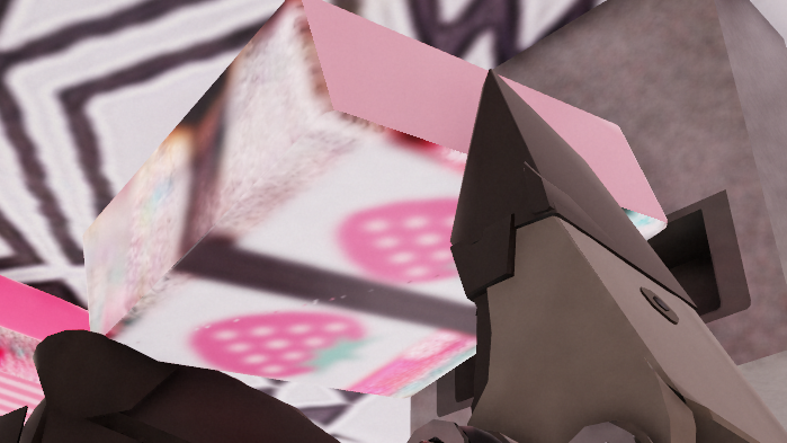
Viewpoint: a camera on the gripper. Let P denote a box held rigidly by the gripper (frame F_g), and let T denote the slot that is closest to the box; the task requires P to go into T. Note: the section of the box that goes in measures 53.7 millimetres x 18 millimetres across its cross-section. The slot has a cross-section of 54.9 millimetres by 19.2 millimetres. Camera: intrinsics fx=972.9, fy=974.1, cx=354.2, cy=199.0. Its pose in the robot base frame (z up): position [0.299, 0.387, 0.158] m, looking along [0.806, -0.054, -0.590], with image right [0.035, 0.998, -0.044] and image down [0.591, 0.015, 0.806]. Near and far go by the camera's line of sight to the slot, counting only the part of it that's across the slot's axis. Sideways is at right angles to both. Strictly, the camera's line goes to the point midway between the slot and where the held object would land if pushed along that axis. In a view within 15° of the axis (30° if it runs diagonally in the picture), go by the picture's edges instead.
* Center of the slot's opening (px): (570, 312)
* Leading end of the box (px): (509, 272)
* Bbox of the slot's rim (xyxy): [453, 208, 721, 403]
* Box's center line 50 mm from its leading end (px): (259, 183)
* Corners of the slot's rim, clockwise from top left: (453, 315), (701, 208), (721, 308), (455, 403)
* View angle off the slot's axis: 43°
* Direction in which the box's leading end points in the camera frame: [0.71, 0.27, 0.65]
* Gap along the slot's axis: 27 mm
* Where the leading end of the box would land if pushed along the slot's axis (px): (607, 334)
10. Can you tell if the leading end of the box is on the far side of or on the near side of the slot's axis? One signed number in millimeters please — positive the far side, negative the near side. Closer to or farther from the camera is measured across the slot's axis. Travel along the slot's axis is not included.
-10
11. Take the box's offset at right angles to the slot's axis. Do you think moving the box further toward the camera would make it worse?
Yes
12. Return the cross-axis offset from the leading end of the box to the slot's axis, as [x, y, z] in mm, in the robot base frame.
[4.6, -4.9, -7.0]
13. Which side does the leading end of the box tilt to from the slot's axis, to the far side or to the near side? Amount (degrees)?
Far side, 8°
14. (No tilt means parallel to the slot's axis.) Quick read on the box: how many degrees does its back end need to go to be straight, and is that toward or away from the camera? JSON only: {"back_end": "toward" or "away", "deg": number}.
{"back_end": "away", "deg": 8}
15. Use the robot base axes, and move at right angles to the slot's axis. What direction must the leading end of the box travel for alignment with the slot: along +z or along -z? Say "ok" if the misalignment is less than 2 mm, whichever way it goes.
-z
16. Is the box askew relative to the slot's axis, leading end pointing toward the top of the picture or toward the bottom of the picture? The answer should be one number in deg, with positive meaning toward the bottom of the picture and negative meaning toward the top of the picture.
-8
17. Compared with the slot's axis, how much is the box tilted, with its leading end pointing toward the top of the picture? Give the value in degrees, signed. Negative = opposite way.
+8
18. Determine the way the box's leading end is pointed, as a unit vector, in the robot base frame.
[0.70, 0.68, -0.20]
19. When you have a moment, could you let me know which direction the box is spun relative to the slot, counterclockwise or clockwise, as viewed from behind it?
Counterclockwise
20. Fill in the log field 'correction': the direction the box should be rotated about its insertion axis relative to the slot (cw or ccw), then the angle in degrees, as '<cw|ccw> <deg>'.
cw 11
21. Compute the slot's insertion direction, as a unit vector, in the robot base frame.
[0.72, 0.69, 0.00]
